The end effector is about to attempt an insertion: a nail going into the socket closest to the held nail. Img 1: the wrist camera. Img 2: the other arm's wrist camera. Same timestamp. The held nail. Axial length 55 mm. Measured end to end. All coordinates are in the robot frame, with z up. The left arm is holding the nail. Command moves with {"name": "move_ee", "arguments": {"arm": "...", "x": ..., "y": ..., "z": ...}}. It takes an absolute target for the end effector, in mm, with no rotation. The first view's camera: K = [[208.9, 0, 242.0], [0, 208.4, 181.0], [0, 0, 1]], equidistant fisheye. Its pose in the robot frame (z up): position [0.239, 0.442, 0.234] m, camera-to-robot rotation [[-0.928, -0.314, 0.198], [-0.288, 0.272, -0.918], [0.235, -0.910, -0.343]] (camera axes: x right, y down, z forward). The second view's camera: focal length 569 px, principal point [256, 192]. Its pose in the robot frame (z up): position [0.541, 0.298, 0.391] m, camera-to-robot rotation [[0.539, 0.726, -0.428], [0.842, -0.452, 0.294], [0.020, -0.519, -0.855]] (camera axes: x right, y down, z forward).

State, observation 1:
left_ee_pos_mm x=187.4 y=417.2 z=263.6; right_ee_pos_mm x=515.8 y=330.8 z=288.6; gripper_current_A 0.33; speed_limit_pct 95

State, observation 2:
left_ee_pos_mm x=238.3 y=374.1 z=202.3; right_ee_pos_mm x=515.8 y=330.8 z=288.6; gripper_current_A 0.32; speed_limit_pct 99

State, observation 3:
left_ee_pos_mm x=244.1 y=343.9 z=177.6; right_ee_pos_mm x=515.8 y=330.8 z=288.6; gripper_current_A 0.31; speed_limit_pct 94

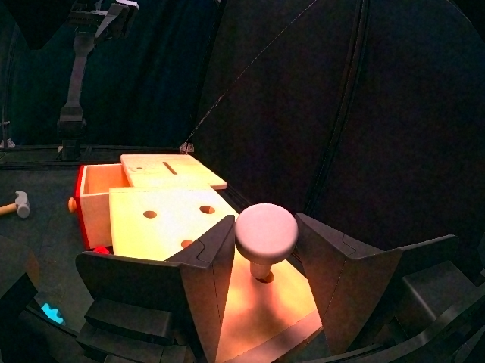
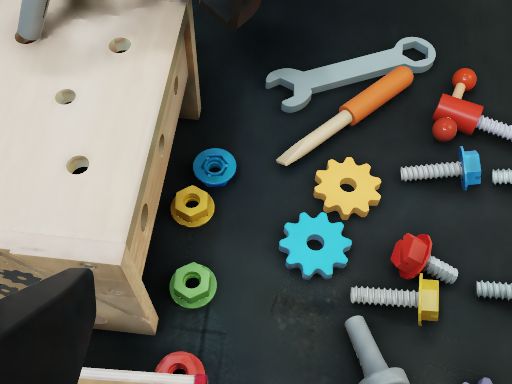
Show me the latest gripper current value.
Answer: 0.31 A
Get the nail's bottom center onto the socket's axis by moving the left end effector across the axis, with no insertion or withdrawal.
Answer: {"name": "move_ee", "arguments": {"arm": "left", "x": 239.9, "y": 342.9, "z": 177.6}}
